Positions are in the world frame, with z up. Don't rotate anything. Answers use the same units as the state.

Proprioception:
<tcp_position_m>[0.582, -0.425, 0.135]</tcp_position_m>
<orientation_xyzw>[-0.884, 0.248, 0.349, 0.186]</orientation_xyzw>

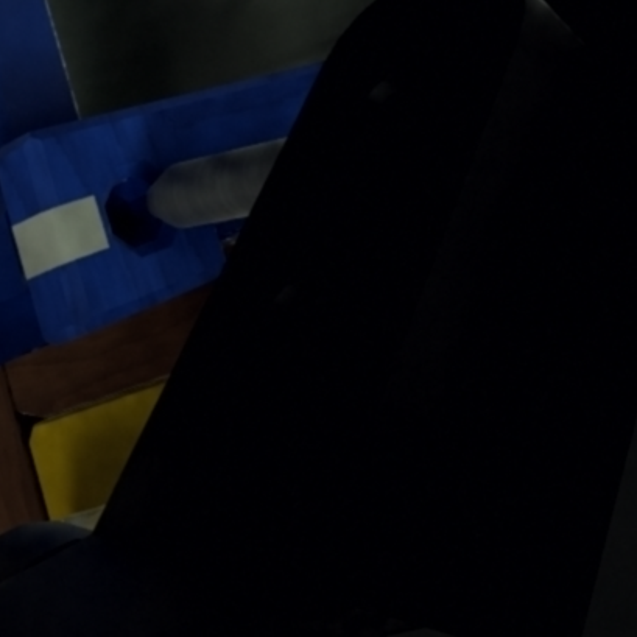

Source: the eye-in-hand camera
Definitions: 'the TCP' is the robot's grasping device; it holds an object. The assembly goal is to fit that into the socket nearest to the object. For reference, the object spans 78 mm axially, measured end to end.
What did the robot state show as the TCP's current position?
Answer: [0.582, -0.425, 0.135]
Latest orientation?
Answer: [-0.884, 0.248, 0.349, 0.186]
